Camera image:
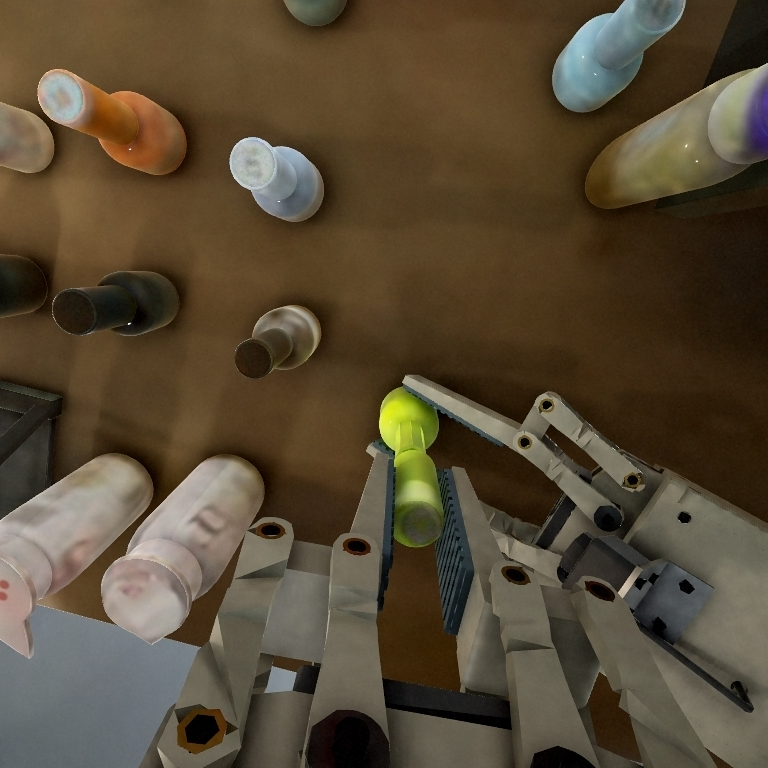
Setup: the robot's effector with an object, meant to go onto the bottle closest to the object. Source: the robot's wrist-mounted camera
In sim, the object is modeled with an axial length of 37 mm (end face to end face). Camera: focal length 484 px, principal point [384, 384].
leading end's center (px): [413, 470]
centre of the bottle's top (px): [411, 459]
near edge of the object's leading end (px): [412, 449]
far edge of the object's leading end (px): [414, 490]
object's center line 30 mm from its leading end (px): [415, 511]
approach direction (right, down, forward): [0.04, -0.25, 0.97]
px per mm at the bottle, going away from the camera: 2.3
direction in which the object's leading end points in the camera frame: [0.03, -0.26, 0.96]
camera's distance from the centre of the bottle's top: 20.0 cm
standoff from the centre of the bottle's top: 17.2 mm
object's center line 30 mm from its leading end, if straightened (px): [415, 510]
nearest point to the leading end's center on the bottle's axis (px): [411, 477]
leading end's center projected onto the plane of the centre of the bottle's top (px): [412, 452]
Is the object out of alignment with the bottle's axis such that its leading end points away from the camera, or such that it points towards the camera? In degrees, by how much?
towards, 1 deg
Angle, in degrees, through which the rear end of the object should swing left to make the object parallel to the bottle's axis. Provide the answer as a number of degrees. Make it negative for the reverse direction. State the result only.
0
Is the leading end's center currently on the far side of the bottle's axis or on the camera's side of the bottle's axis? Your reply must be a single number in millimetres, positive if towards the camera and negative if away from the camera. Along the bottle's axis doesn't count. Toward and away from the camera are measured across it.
3.1
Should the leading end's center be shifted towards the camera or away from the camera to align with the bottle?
away
